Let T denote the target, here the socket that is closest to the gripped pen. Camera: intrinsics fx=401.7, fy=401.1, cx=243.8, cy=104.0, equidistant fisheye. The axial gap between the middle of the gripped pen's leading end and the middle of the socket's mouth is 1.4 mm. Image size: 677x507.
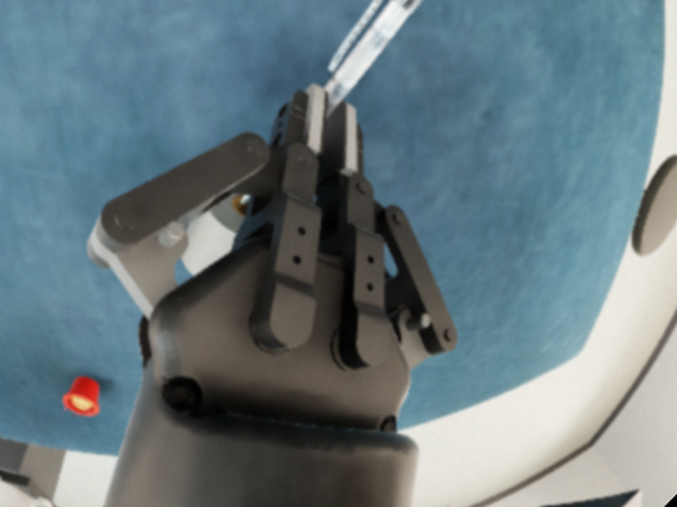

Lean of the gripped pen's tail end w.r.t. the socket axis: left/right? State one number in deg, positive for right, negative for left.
+8

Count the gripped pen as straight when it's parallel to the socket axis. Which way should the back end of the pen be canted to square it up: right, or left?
It should be canted left.

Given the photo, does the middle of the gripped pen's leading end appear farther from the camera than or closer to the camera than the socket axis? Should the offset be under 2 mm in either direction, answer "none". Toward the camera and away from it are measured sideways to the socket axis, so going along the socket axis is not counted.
none

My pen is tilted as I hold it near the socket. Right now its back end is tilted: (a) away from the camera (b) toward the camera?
b
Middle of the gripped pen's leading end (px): [243, 202]
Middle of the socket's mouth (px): [246, 206]
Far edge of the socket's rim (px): [250, 199]
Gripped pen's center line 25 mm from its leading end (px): [268, 172]
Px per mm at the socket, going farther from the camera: 1.2
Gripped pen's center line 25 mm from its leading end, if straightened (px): [263, 167]
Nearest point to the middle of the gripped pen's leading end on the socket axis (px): [247, 204]
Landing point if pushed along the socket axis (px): [242, 203]
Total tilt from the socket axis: 9 degrees
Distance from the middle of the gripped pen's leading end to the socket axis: 2.7 mm
